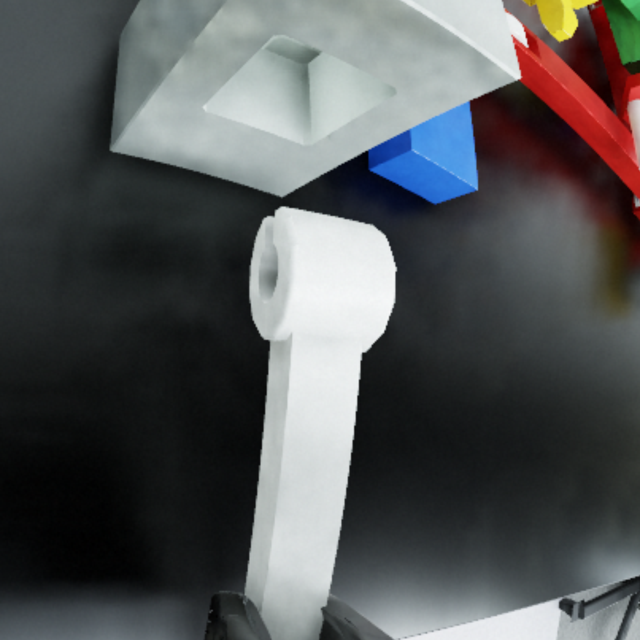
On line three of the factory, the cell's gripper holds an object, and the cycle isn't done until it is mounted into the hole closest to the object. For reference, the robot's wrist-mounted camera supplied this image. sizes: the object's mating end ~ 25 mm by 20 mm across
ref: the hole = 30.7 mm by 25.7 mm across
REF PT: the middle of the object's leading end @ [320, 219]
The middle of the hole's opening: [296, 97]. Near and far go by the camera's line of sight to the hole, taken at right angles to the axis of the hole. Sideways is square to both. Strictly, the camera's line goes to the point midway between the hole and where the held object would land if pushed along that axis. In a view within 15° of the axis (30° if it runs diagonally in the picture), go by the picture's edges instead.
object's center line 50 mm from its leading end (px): [302, 476]
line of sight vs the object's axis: 75 degrees
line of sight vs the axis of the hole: 54 degrees
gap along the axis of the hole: 24.0 mm
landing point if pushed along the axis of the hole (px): [318, 117]
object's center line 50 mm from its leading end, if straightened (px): [302, 480]
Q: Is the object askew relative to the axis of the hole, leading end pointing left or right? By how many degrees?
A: 0 degrees
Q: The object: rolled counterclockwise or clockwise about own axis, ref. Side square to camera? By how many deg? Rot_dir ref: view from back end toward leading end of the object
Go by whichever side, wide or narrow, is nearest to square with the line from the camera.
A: clockwise, 23 degrees
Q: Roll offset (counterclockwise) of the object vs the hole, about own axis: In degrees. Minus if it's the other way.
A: 13
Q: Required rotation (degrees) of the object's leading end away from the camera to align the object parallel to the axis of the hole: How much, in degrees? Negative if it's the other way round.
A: 9
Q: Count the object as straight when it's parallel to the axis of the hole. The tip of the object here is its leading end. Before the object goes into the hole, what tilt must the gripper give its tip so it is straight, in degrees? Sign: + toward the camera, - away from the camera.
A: -9°
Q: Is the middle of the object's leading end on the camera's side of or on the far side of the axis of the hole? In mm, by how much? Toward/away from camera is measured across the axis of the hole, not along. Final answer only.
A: far side, 7.1 mm
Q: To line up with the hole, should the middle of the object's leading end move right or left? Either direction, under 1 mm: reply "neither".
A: left
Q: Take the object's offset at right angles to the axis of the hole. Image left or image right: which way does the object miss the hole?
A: Image right
